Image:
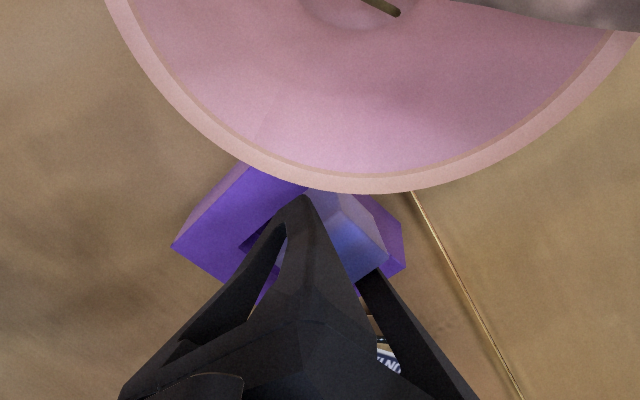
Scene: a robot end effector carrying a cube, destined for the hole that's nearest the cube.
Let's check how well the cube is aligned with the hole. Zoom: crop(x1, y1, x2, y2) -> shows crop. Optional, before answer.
crop(150, 10, 520, 380)
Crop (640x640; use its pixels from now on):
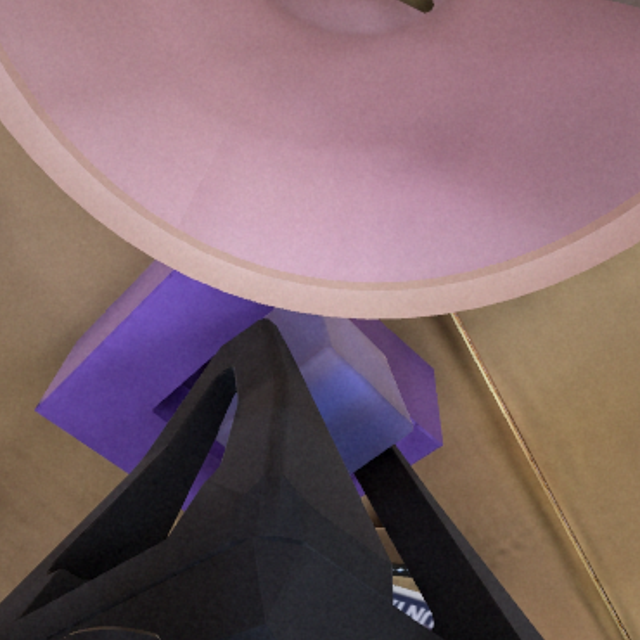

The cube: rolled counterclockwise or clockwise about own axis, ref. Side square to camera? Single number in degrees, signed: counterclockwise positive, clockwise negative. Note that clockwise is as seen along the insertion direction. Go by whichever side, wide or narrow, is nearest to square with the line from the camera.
30.2

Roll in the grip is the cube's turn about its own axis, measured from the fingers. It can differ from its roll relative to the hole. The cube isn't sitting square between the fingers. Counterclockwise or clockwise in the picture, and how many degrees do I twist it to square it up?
Counterclockwise, 1.7°

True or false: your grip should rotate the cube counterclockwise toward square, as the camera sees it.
True

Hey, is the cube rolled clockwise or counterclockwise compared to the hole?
clockwise

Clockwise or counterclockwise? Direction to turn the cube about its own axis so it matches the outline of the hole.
counterclockwise

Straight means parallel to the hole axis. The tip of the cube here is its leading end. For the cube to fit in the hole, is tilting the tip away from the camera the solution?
No

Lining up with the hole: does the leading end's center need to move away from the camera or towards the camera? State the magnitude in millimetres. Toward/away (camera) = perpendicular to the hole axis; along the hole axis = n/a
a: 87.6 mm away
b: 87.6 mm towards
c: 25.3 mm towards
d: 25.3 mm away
d

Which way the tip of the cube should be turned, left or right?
It should be turned to the right.

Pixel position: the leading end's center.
[299, 357]

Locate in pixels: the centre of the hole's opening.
[232, 412]

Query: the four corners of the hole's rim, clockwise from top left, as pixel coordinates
[150, 410], [227, 343], [316, 413], [236, 472]

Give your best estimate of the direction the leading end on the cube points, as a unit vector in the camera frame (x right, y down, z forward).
[-0.11, -0.52, 0.85]

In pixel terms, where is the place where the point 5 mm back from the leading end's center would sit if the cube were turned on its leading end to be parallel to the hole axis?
[297, 370]

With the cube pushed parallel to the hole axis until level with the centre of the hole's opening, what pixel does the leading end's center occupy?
[301, 343]

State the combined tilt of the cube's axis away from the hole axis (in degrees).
12.0 degrees
